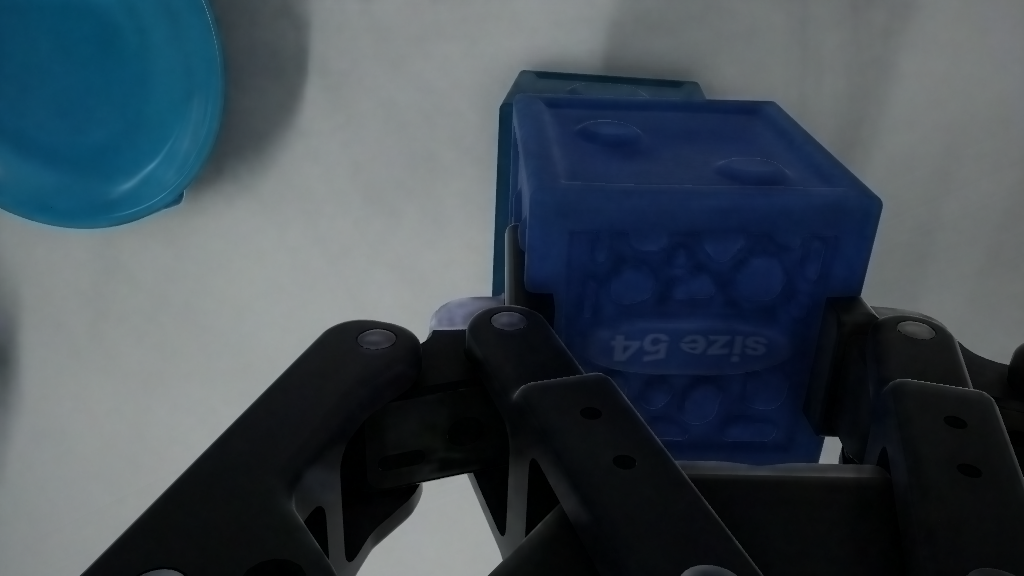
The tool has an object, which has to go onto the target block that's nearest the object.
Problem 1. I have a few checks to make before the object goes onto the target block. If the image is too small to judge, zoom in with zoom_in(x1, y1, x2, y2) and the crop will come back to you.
zoom_in(480, 0, 980, 500)
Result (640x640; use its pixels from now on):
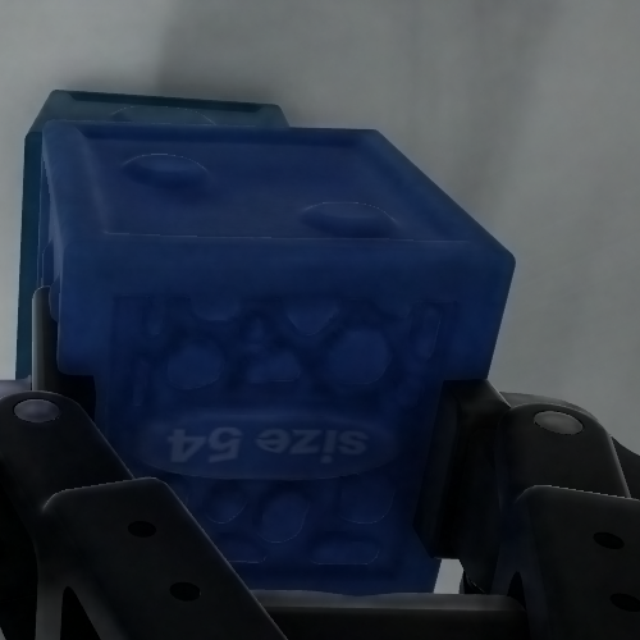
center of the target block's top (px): (152, 277)
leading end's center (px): (195, 278)
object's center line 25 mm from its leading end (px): (221, 346)
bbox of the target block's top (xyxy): [14, 132, 307, 412]
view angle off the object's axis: 26°
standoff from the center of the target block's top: 35.6 mm
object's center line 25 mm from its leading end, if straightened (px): (201, 330)
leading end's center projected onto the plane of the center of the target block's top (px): (189, 222)
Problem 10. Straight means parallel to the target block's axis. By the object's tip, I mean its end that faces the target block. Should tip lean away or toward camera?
away
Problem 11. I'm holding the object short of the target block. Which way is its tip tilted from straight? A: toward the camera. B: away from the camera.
A
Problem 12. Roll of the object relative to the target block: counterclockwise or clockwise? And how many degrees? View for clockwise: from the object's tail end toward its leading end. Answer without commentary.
0°
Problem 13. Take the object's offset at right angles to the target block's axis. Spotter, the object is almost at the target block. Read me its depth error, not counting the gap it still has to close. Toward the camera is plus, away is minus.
+10.9 mm
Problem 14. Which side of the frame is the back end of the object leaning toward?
Right
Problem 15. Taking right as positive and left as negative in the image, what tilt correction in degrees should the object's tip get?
7°
